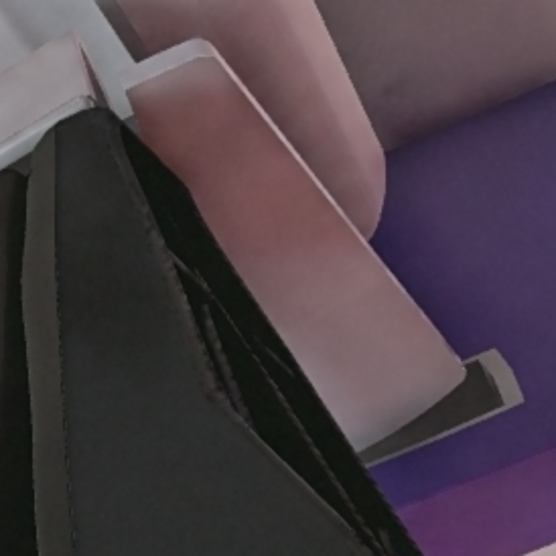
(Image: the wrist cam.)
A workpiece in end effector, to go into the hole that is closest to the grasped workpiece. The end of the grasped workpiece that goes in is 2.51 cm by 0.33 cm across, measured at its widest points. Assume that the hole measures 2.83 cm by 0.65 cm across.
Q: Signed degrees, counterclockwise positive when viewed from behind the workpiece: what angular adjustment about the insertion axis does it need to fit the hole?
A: -5
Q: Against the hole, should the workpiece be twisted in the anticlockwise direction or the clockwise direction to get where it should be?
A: clockwise
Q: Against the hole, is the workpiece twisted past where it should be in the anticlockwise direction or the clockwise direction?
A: anticlockwise
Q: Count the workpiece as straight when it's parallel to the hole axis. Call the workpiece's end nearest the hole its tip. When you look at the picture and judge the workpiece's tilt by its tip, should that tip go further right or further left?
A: The tip should go further left.
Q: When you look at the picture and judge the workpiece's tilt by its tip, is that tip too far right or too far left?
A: The tip is too far right.
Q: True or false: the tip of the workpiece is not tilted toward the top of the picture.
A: False
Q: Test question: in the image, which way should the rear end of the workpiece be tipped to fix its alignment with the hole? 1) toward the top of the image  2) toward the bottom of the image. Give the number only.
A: 1
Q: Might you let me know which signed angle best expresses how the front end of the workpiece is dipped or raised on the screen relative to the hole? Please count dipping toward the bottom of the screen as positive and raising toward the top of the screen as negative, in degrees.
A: -2°
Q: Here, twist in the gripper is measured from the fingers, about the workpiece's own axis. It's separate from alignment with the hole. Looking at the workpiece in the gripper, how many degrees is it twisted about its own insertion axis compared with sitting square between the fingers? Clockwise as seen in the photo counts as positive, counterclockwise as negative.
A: -2°
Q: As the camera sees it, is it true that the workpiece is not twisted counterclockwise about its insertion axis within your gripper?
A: No
